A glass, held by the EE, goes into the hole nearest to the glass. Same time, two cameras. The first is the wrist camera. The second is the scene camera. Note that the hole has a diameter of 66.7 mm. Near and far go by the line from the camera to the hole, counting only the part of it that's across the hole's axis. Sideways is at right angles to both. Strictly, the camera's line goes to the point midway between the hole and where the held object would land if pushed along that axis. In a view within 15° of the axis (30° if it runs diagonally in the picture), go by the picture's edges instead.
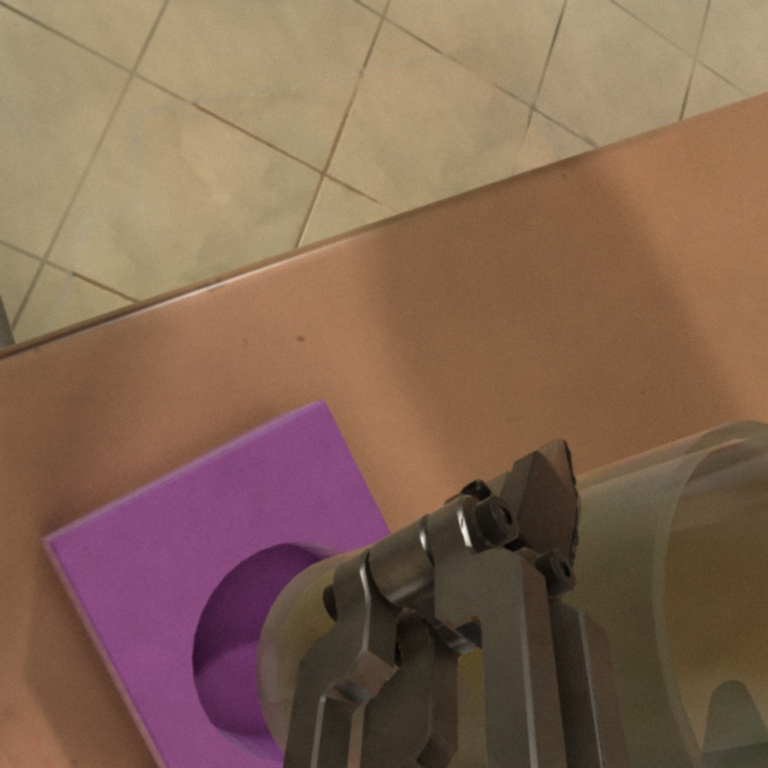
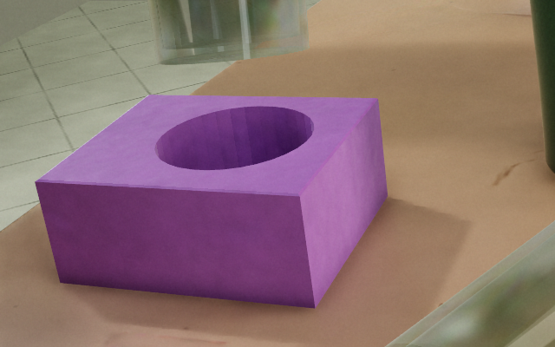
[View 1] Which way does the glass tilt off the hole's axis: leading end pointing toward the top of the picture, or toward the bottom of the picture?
down

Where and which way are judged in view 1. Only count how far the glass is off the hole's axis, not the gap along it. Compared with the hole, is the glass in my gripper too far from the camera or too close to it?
It's too far from the camera.

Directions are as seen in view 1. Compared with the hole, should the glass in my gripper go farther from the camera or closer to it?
It should go closer to the camera.

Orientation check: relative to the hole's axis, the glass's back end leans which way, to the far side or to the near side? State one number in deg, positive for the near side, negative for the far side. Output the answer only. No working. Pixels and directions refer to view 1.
-6

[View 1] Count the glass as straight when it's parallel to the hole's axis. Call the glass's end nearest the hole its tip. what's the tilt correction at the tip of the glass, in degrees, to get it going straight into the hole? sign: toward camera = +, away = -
-6°
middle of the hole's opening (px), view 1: [298, 649]
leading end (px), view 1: [355, 666]
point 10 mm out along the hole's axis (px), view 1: [308, 653]
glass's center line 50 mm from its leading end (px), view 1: [467, 658]
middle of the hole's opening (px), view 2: [234, 136]
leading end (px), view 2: [233, 55]
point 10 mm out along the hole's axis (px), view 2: [230, 113]
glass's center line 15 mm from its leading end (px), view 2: [229, 17]
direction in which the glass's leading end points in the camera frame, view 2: [0.10, 0.98, 0.18]
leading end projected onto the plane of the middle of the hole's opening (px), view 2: [245, 132]
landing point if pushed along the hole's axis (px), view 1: [314, 650]

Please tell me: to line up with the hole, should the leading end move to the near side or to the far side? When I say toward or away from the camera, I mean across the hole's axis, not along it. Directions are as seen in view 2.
near side
